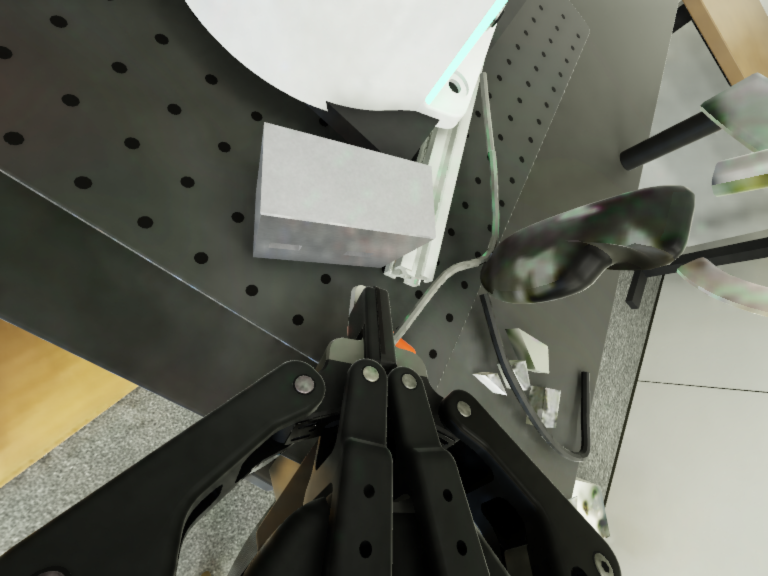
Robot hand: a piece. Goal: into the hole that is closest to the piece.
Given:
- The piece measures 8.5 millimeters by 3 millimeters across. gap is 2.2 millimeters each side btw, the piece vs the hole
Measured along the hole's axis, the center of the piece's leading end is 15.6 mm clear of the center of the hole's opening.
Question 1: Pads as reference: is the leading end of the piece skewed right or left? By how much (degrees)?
Unclear from this view: probably between 19.0 deg left and 17.0 deg right. A closer look or another angle would help.
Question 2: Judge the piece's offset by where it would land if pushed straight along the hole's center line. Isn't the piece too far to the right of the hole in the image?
Yes
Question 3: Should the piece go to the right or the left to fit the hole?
It should go to the left.
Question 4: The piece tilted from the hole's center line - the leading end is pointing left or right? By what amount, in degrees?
Right, 6.3 deg
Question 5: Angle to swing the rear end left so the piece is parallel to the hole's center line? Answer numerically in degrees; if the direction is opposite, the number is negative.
-6.3
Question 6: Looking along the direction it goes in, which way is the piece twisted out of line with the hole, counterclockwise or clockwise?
It's twisted 19.2° clockwise out of line.
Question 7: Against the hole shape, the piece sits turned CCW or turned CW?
CW
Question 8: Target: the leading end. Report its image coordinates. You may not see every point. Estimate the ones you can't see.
(361, 286)
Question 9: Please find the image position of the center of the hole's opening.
(358, 254)
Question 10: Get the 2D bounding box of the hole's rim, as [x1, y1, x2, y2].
[343, 250, 374, 257]
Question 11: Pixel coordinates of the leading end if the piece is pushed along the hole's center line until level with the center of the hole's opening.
(360, 253)
